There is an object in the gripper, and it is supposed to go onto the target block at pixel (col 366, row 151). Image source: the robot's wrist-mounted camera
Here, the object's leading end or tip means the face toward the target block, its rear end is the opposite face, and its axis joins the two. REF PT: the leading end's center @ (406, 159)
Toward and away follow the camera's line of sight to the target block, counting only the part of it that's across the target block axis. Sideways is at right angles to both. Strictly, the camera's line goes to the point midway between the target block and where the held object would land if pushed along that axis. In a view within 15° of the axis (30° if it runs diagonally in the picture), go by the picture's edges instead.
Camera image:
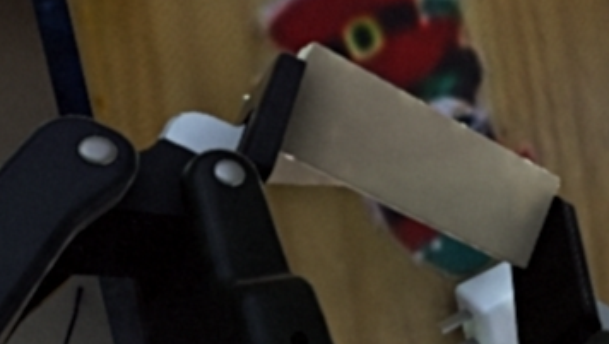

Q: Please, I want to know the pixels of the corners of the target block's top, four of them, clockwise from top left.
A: (257, 104), (467, 123), (458, 190), (245, 183)

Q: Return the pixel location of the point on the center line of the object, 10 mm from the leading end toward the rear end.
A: (420, 161)

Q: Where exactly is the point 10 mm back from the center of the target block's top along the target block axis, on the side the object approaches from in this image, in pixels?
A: (376, 156)

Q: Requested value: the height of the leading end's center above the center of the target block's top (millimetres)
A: 51.7

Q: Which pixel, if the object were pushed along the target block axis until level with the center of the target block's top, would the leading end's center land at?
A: (345, 131)

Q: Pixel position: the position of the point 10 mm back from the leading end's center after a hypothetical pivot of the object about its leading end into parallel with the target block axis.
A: (422, 167)

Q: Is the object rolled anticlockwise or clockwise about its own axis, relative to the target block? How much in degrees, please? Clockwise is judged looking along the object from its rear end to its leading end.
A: 21.7° clockwise

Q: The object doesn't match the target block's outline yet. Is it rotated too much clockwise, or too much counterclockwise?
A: It's rotated too much clockwise.

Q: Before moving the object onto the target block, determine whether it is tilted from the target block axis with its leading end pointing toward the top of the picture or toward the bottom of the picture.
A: Down

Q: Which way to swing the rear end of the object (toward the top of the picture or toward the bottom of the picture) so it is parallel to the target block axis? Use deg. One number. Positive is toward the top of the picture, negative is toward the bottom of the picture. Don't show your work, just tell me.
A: -6.5

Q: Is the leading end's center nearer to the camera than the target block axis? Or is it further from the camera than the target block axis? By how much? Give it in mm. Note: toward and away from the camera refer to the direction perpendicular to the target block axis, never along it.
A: 9.9 mm nearer

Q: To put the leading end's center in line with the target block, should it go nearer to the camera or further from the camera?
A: Further

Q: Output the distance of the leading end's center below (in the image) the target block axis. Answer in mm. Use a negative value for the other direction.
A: -2.9

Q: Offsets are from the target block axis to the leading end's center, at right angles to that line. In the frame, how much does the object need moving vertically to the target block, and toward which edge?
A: 2.9 mm, toward the bottom edge

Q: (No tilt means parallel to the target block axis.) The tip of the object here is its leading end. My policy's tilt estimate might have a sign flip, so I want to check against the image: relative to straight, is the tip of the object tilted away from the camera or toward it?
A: The tip is tilted away from the camera.

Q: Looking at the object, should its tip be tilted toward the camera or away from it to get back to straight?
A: toward
